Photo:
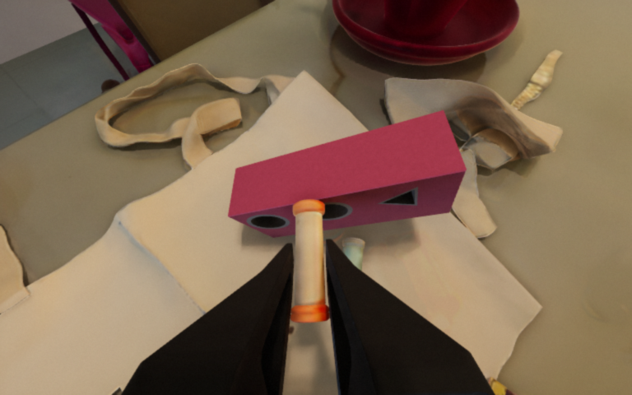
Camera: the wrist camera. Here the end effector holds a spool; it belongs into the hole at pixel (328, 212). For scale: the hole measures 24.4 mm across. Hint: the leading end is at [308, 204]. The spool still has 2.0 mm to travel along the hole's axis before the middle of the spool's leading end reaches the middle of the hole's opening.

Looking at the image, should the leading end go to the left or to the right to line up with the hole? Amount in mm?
Right, 12.2 mm

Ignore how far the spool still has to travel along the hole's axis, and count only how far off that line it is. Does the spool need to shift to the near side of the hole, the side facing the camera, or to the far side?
far
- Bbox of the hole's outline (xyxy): [310, 204, 347, 218]
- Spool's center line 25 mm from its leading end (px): [309, 248]
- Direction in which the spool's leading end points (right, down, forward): [-0.03, -0.91, 0.42]
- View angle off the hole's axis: 68°
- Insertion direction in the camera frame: [-0.02, -0.90, 0.44]
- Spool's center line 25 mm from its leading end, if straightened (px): [309, 248]
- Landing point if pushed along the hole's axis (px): [308, 201]
